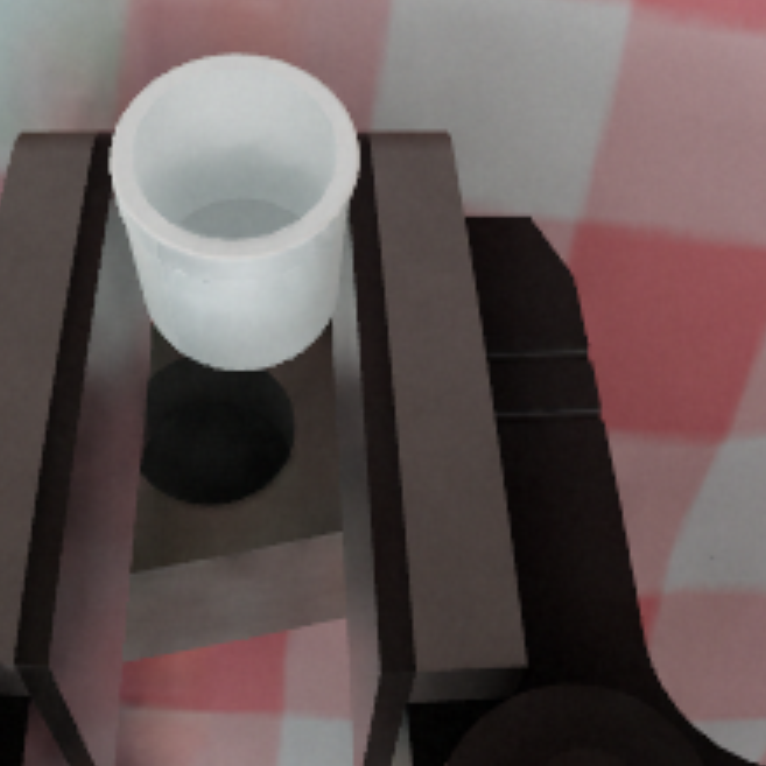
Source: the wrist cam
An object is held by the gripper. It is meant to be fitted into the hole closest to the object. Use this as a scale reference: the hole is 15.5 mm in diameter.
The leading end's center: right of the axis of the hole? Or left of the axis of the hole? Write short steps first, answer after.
Leading end at (241, 285), hole at (210, 426)
Gap along the axis ≈ 27.3 mm
Pushed straight in, it lands at (252, 446)
Its miss has a component of 39.8 px right
Scale that way ≈ 10.97 px/mm
Offset = 39.8 / 10.97 = 3.6 mm
Final answer: Right
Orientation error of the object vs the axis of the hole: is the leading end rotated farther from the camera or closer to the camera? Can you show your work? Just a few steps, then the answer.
If it were straight, the object would be seen about 32° from end-on
It's seen about 27° from end-on
Its rear end leans 32 - 27 = 5° closer to the camera, so its leading end points farther from the camera
Final answer: Farther
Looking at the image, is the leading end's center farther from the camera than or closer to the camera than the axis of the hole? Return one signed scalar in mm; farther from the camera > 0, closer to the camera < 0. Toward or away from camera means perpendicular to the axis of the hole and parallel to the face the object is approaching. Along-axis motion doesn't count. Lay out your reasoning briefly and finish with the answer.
Leading end at (241, 285), hole at (210, 426)
Gap along the axis ≈ 27.3 mm
Pushed straight in, it lands at (252, 446)
Its miss has a component of 23.5 px closer to the camera
Scale that way ≈ 9.91 px/mm
Offset = 23.5 / 9.91 = 2.4 mm
Final answer: -2.4
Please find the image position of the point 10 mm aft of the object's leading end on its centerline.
(237, 214)
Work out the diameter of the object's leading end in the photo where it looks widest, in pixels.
195
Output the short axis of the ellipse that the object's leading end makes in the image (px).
173
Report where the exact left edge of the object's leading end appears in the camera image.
(144, 295)
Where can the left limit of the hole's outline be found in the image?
(126, 435)
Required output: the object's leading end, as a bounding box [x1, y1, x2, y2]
[144, 202, 339, 376]
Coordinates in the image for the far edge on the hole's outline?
(203, 353)
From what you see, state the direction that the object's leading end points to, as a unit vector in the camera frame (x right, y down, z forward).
[-0.01, 0.43, 0.90]
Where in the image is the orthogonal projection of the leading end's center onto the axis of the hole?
(188, 263)
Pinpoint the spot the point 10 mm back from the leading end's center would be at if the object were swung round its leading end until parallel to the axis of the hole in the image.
(236, 202)
